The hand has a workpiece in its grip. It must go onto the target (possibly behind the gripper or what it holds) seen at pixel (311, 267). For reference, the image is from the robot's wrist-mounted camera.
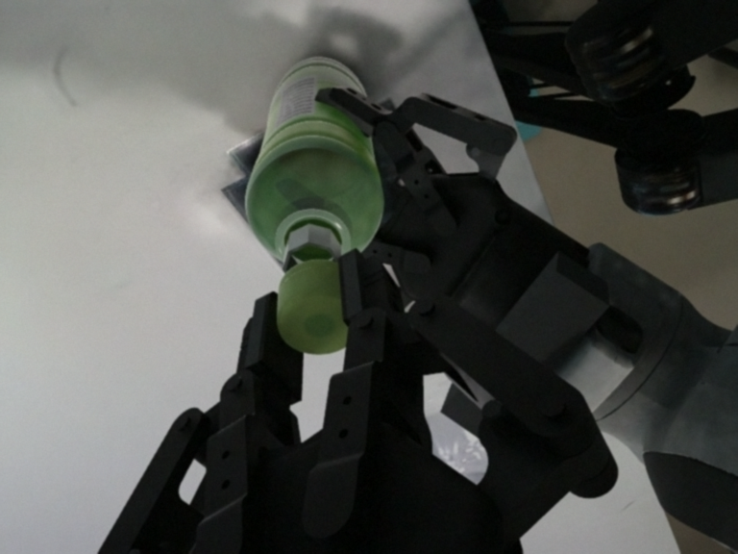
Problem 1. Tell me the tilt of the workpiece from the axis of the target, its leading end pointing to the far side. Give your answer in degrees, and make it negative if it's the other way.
-1
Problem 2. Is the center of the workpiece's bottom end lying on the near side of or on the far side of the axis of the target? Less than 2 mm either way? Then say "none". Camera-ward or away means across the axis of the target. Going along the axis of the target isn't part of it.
Near side
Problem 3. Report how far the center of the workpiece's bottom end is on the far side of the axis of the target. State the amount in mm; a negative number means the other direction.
-7
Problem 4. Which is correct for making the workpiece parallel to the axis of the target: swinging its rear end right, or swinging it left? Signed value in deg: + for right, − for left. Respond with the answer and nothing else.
-2
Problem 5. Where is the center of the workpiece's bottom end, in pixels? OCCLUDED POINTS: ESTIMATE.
x=319, y=292
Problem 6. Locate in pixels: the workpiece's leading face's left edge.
x=278, y=292
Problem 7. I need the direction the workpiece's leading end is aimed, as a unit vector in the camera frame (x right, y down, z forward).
[-0.08, -0.59, 0.80]
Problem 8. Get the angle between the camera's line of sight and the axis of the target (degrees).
34°
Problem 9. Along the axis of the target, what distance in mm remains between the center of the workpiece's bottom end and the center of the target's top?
27 mm
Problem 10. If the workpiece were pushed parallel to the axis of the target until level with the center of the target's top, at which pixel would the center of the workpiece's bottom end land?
x=320, y=252
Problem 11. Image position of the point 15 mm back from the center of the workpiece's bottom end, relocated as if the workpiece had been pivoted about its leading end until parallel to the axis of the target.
x=318, y=319
